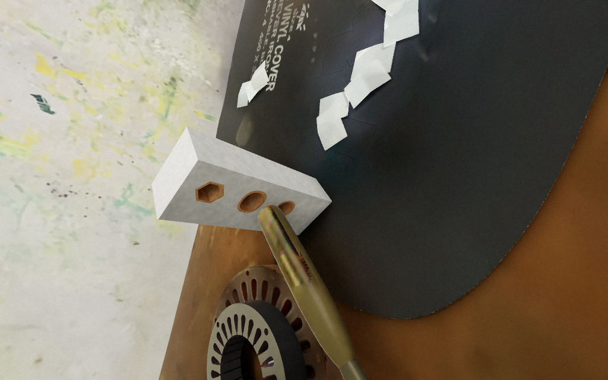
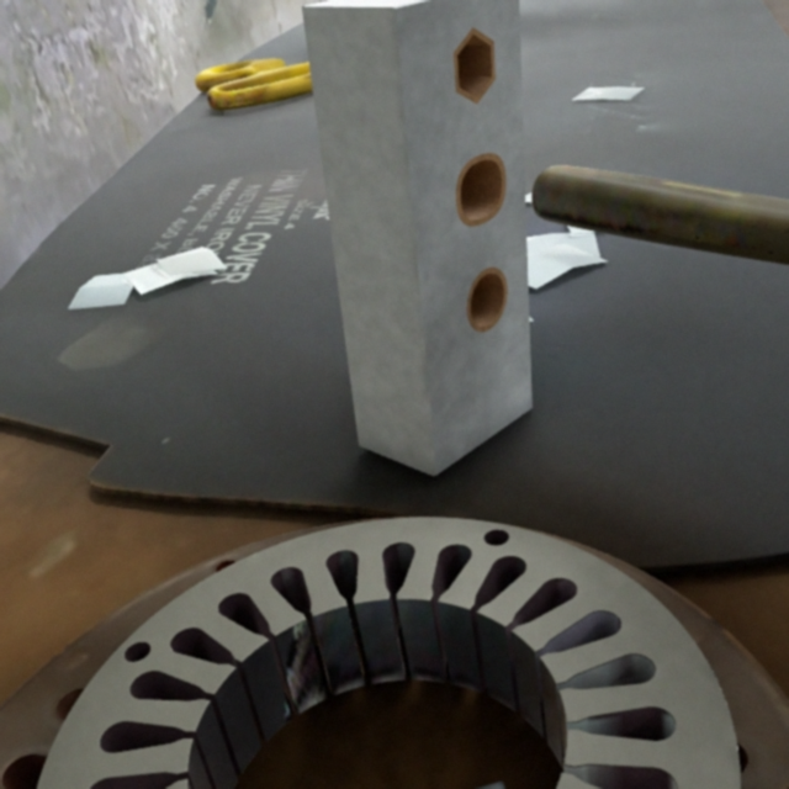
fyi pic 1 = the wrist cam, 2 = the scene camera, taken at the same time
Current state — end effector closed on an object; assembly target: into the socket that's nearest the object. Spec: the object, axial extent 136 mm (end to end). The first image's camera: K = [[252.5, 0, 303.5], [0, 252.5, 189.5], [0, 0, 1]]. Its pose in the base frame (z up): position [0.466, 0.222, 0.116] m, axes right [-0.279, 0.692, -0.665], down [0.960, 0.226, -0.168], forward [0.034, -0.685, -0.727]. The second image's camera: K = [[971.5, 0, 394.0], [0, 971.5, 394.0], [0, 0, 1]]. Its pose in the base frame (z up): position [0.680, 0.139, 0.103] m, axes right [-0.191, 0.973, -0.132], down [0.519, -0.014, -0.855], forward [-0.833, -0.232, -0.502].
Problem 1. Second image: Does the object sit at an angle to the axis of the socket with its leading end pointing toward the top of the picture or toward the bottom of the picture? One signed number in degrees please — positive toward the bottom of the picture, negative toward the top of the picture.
-1
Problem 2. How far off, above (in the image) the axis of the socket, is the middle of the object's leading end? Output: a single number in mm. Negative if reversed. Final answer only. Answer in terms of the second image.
1.6
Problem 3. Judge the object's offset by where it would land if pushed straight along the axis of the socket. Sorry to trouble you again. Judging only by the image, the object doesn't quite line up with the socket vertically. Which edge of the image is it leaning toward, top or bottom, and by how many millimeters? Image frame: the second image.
Top, 1.6 mm
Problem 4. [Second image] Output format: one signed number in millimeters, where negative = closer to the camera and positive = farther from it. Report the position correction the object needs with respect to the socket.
-5.7
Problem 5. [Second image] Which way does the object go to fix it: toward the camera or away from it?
Toward the camera, 5.7 mm.
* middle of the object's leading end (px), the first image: (266, 210)
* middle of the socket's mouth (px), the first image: (252, 202)
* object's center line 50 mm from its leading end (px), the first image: (315, 302)
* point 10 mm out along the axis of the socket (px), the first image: (258, 215)
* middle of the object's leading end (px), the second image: (542, 191)
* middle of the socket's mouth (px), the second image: (481, 189)
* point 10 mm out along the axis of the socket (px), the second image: (520, 195)
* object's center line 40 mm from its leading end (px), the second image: (727, 222)
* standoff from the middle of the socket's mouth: 11.2 mm
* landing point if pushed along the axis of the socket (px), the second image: (498, 184)
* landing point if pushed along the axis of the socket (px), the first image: (259, 194)
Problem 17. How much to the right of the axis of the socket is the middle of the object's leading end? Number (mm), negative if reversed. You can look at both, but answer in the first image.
5.0
